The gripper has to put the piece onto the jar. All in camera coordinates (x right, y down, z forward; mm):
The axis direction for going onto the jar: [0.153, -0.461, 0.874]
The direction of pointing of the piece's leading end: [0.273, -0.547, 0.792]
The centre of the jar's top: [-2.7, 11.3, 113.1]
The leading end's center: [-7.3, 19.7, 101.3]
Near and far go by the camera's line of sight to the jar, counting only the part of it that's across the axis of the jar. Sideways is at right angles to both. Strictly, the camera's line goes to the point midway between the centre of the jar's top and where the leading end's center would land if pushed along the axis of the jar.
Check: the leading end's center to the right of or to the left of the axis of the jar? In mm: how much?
Left, 1.8 mm
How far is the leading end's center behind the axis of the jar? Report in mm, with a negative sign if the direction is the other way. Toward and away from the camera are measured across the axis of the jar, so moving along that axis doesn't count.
+2.4
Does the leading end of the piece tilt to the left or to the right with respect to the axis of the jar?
Right
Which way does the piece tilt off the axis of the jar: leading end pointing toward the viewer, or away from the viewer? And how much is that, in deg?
Toward, 8.3 deg
